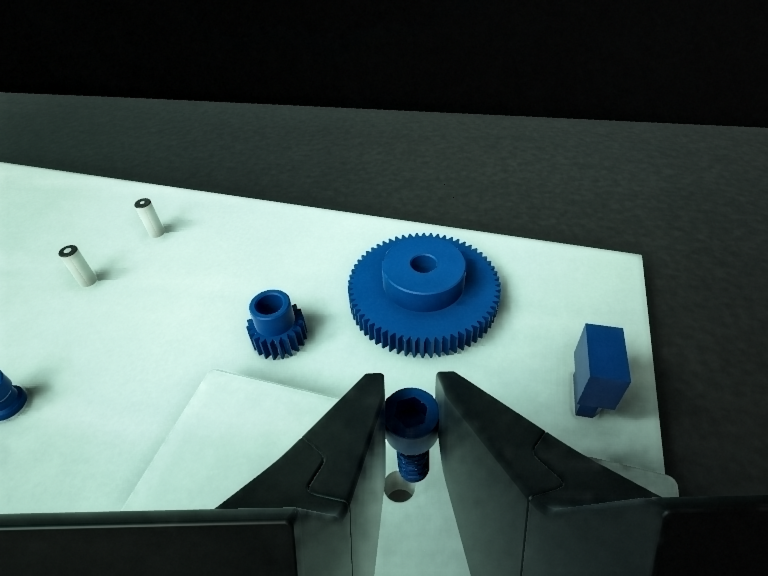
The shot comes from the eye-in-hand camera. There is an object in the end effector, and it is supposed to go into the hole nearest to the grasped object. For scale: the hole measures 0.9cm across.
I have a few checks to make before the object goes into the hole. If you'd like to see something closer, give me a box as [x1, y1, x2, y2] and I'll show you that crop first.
[310, 400, 470, 560]
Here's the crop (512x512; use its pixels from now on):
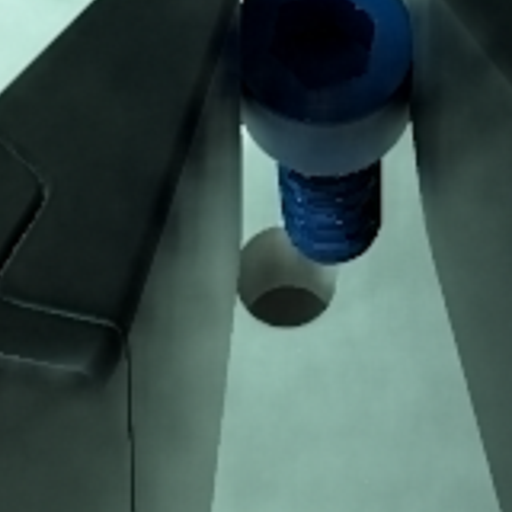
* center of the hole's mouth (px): (286, 274)
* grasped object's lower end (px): (332, 214)
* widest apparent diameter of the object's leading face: 102 px
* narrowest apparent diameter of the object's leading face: 97 px
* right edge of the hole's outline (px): (336, 274)
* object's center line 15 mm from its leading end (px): (327, 126)
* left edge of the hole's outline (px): (235, 275)
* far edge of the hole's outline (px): (285, 224)
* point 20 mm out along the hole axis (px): (280, 174)
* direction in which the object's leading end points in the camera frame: [0.07, 0.69, 0.72]
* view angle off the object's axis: 24°
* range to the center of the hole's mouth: 15.1 cm
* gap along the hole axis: 19.0 mm
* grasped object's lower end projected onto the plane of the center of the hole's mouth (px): (331, 307)

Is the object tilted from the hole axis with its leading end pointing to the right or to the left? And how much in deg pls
right, 1°

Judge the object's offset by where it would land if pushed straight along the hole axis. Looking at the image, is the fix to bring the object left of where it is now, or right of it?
The fix is to bring it left.

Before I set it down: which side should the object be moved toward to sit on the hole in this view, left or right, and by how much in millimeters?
Left, 4.0 millimeters

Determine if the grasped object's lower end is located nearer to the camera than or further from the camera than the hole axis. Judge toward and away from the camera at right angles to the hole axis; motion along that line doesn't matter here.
nearer

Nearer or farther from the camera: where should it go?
farther
